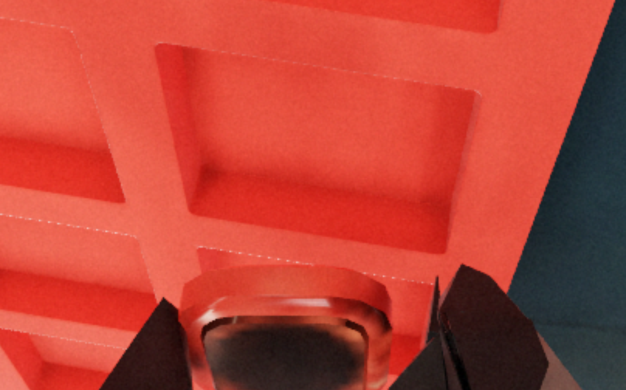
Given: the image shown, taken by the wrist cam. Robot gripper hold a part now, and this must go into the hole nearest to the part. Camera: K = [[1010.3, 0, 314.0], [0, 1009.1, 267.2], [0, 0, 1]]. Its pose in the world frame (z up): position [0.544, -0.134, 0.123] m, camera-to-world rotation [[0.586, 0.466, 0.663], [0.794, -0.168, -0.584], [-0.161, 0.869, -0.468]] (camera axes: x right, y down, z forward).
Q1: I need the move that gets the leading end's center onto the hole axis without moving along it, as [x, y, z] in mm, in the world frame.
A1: [-0.8, 0.1, 0.0]
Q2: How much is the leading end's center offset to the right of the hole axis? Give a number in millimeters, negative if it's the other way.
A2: 0.5
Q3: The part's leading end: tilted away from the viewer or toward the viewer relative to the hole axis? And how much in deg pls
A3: 3 degrees away
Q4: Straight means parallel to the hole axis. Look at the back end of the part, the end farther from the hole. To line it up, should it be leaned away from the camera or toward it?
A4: Away
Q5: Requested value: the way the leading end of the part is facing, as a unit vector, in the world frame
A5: [-0.05, -0.14, -0.99]
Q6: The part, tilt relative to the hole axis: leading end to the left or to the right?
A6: left
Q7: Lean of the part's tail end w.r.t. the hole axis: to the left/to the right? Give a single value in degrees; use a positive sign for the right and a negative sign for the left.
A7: 8
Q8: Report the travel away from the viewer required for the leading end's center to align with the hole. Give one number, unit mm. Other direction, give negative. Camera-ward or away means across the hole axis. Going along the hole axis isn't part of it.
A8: -0.7
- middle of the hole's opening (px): [316, 162]
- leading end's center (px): [288, 316]
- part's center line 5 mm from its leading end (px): [287, 343]
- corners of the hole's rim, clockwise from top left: [153, 42], [493, 92], [444, 256], [182, 215]
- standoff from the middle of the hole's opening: 30.0 mm
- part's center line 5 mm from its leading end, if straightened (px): [283, 343]
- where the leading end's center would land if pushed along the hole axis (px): [318, 165]
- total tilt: 9 degrees
